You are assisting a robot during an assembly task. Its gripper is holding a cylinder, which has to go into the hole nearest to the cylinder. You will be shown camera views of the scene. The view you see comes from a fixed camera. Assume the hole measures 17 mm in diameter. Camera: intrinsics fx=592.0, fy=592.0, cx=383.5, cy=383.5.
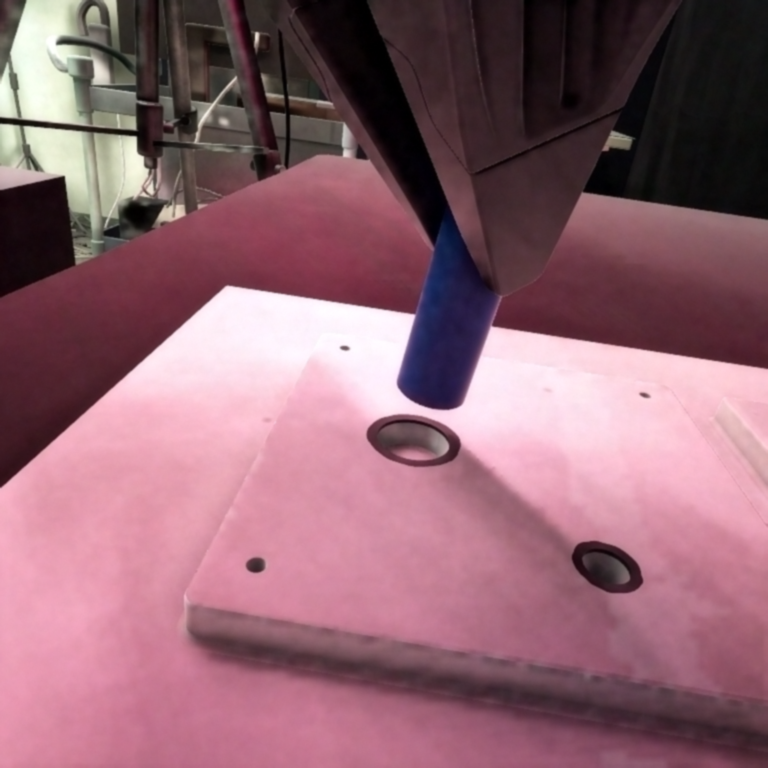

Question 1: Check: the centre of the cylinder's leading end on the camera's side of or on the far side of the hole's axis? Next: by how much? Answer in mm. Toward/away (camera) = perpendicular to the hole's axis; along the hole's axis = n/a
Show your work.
Leading end at [430, 391], hole at [413, 438]
Gap along the axis ≈ 12.1 mm
Pushed straight in, it lands at [422, 435]
Its miss has a component of 4.5 px away from the camera
Scale that way ≈ 2.27 px/mm
Offset = 4.5 / 2.27 = 2.0 mm
Answer: 2.0 mm to the far side

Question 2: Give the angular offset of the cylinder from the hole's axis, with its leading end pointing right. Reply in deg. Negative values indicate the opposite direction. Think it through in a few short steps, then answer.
Leading end at [430, 391]
30 mm back along its center line: [470, 267]
If it were straight, that would be at [453, 262]
The difference has a component of 17.2 px right
At about 4.95 px/mm, that's 17.2 / 4.95 = 3.5 mm
Its rear end leans asin(3.5 / 30) = 7° that way, so its leading end points left
Answer: -7
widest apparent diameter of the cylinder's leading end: 71 px
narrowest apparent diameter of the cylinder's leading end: 34 px
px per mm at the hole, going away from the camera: 2.3
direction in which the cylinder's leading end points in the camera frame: [-0.23, 0.84, 0.49]
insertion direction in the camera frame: [-0.12, 0.88, 0.46]
